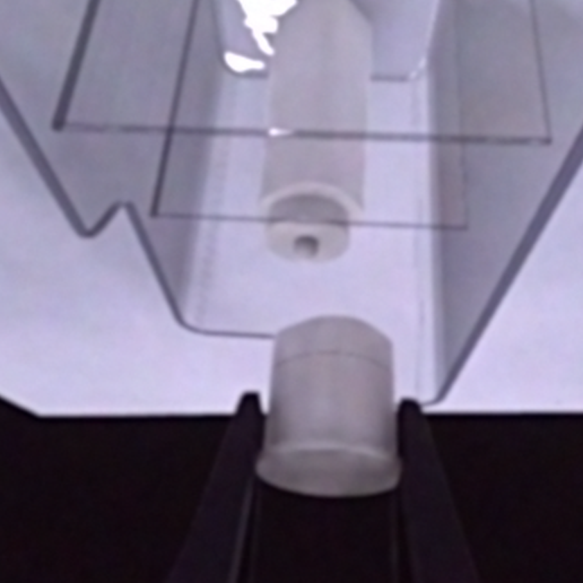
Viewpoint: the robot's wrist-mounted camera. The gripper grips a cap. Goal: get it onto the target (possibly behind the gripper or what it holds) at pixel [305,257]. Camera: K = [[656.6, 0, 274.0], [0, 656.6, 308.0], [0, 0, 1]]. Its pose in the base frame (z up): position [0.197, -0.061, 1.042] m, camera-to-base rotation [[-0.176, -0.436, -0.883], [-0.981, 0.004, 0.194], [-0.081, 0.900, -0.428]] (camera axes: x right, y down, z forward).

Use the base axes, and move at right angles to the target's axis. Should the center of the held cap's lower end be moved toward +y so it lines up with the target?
yes
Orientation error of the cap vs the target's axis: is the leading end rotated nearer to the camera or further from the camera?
further
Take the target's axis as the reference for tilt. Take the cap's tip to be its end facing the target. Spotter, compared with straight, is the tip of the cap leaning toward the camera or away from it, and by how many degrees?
Away from the camera, 6°
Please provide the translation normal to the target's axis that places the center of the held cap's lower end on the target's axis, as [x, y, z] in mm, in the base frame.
[-1.0, 7.0, 0.0]
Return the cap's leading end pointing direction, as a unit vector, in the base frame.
[-0.11, 0.03, -0.99]
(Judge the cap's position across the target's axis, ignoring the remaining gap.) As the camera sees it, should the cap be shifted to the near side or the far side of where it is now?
the far side
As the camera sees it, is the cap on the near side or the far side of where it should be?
the near side
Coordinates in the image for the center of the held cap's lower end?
(332, 346)
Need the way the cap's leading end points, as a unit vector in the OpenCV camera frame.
[0.07, -0.85, 0.53]
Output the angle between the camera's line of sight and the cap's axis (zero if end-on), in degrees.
61
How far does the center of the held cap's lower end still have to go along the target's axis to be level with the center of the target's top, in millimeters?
22 mm
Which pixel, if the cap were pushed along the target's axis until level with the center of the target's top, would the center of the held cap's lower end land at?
(337, 254)
